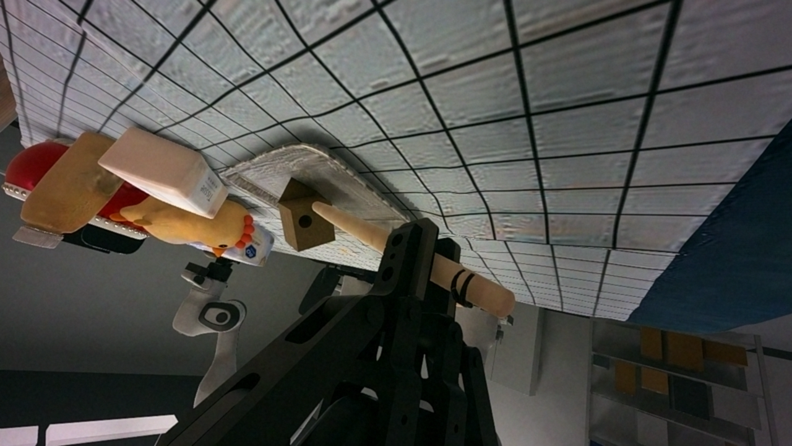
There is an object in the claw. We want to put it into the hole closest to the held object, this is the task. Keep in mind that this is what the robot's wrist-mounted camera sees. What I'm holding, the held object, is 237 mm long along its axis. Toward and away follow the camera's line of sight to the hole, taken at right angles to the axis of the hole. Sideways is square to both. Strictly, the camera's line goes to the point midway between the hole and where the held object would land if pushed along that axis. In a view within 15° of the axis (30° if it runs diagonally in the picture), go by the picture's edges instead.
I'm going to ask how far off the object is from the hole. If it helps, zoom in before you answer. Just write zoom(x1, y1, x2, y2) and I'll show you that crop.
zoom(270, 160, 370, 260)
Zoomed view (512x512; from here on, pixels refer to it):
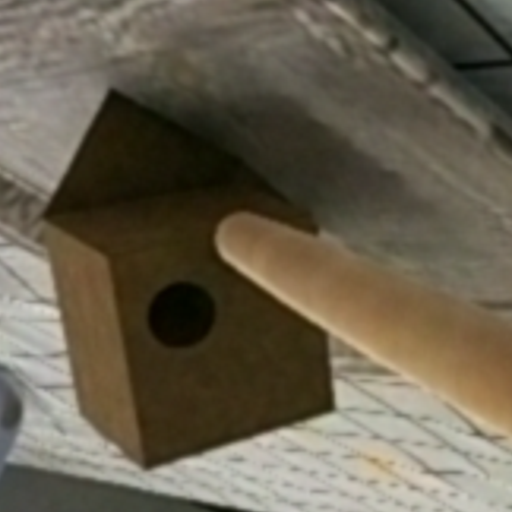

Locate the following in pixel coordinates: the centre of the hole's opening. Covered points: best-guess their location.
x=182, y=314

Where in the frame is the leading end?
x=242, y=237

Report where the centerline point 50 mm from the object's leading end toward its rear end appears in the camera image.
x=315, y=275

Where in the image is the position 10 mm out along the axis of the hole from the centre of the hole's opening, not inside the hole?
x=200, y=325

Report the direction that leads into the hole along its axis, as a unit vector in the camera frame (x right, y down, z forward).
[-0.64, -0.24, 0.73]

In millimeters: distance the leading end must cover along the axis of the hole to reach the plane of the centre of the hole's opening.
9 mm

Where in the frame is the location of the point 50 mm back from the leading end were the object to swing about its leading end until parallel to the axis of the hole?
x=354, y=289

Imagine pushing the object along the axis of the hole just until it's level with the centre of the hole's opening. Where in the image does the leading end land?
x=224, y=229

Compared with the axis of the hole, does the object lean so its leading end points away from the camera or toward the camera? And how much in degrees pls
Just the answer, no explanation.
Away, 9°

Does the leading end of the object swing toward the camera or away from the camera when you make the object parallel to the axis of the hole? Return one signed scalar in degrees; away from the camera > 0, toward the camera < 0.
-9
